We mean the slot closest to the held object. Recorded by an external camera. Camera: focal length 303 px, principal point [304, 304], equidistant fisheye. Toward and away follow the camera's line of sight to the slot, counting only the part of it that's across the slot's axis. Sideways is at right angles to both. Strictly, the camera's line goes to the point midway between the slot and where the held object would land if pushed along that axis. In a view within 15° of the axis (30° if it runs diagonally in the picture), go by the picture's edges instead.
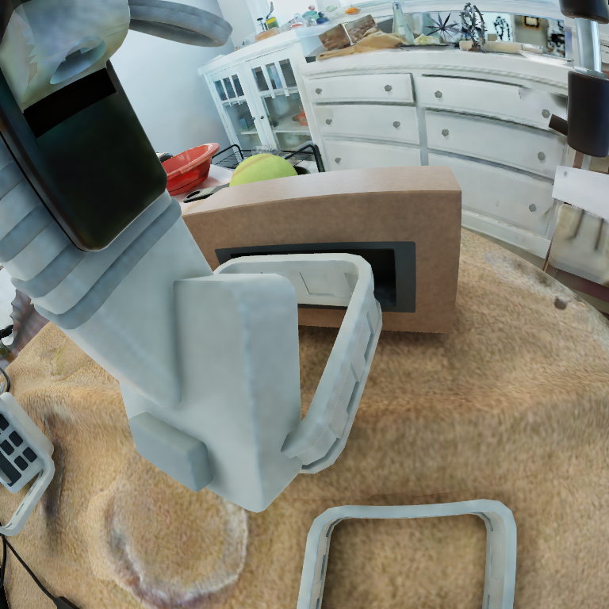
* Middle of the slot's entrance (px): [309, 278]
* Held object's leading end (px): [299, 276]
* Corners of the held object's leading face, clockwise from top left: [234, 256], [359, 251], [372, 300], [257, 295]
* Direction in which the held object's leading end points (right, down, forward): [0.36, -0.74, 0.57]
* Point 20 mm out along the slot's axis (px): [294, 304]
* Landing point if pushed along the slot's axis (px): [303, 270]
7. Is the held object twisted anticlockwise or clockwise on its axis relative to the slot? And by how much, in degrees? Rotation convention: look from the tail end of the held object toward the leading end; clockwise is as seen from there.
Anticlockwise, 4°
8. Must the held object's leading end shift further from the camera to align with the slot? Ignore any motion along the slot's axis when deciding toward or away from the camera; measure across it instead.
Yes
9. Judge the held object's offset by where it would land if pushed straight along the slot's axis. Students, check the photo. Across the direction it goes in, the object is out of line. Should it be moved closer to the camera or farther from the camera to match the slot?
Farther
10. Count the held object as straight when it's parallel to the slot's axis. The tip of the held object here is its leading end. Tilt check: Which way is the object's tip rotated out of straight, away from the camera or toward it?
The tip is rotated 12° toward the camera.
